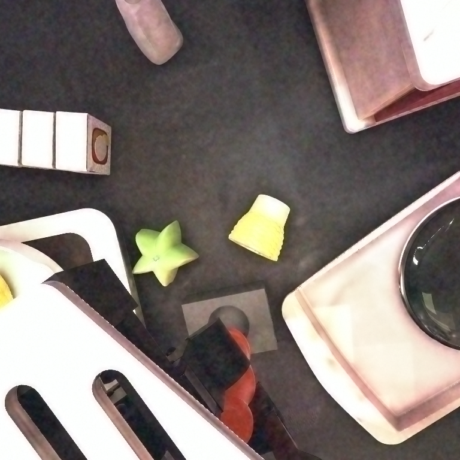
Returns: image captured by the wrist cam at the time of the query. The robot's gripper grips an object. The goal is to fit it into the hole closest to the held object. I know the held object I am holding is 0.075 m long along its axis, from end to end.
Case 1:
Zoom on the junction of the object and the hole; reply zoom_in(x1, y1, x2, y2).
zoom_in(100, 230, 330, 460)
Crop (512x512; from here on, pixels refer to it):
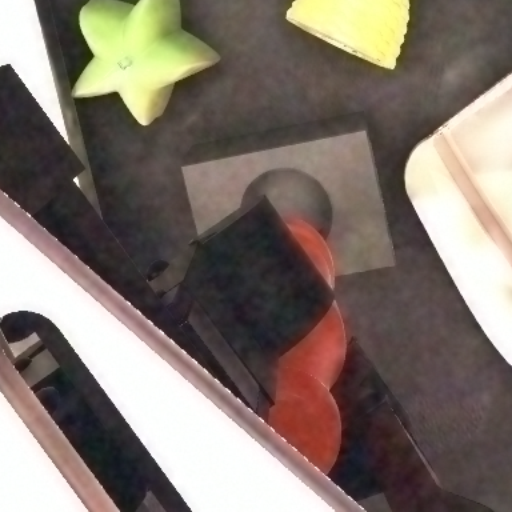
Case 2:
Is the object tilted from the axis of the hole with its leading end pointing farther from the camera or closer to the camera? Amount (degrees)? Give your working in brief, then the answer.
If it were straight, the object would be seen about 27° from end-on
It's seen about 23° from end-on
Its tail end leans 27 - 23 = 4° closer to the camera, so its leading end points farther from the camera
So: 4° farther
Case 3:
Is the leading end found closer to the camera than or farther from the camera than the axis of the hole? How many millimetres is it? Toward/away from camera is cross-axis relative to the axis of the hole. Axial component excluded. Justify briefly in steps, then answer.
Leading end at (280, 266), hole at (286, 213)
Gap along the axis ≈ 35.0 mm
Pushed straight in, it lands at (287, 215)
Its miss has a component of 0.8 px farther from the camera
Scale that way ≈ 2.9 px/mm
Offset = 0.8 / 2.9 = 0.3 mm
So: 0.3 mm farther
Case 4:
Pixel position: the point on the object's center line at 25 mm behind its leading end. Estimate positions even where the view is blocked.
(280, 308)
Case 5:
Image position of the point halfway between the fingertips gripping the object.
(289, 300)
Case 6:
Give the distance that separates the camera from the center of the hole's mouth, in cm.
24.5 cm
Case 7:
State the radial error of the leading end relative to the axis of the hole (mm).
0.7
